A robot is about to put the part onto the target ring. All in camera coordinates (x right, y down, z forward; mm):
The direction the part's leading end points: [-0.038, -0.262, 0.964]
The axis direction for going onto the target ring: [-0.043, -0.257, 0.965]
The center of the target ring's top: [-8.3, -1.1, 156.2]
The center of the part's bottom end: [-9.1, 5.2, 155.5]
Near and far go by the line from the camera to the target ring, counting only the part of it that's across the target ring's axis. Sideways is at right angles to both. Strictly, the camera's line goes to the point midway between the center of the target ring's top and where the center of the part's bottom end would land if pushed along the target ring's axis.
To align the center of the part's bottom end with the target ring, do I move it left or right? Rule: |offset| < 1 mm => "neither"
neither
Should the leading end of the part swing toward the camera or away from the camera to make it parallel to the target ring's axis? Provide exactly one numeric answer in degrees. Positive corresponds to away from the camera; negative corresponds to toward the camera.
0
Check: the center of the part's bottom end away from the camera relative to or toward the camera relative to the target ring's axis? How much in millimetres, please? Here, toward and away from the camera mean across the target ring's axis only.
6.0 mm away
